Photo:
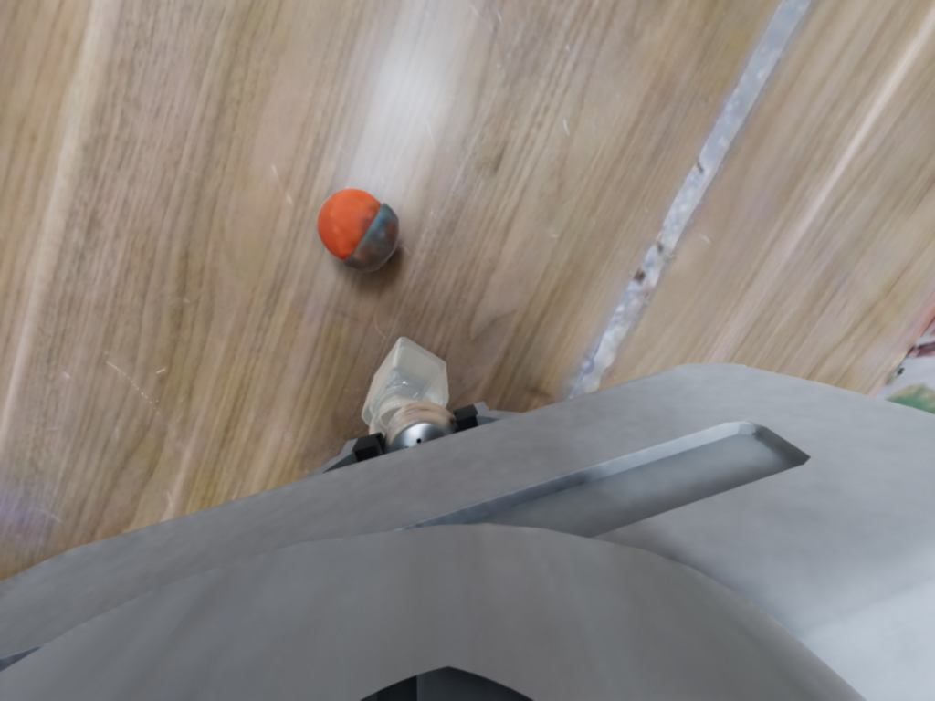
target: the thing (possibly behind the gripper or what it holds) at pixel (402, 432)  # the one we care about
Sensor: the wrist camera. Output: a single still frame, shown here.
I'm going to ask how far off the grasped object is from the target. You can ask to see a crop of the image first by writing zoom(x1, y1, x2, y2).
zoom(290, 340, 490, 540)
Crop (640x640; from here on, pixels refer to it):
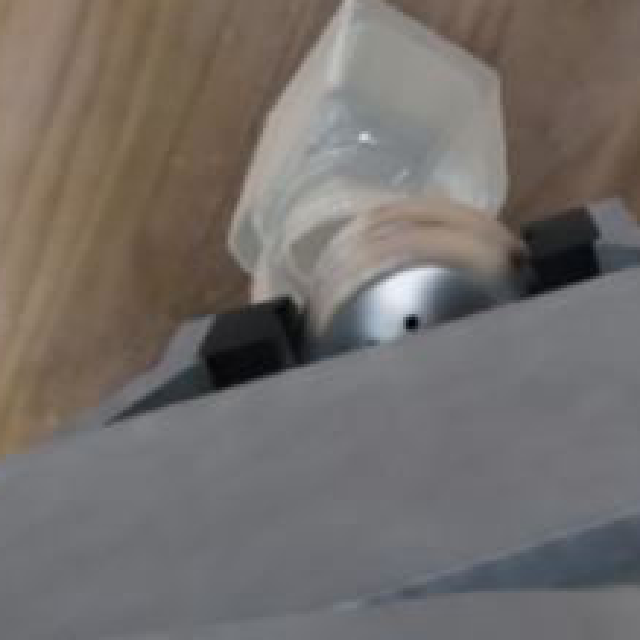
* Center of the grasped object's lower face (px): (423, 308)
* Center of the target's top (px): (359, 295)
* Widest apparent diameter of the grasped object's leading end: 234 px
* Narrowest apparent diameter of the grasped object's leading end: 218 px
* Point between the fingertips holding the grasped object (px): (422, 304)
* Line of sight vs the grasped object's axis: 22 deg
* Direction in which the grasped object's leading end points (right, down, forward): [-0.14, -0.12, 0.98]
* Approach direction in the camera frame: [-0.13, -0.25, 0.96]
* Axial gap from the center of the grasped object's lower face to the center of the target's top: 5.0 mm
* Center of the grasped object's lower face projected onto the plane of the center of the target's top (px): (423, 291)
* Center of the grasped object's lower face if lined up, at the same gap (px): (356, 312)
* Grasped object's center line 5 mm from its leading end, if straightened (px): (423, 326)

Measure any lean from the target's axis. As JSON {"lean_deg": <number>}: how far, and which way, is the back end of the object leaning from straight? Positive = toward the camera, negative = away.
{"lean_deg": 7}

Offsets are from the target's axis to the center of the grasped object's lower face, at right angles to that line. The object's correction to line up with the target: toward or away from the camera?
Away

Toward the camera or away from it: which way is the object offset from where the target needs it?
Toward

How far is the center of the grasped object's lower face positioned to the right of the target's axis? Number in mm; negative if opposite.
9.3

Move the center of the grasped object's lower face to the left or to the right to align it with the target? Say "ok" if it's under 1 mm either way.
Left
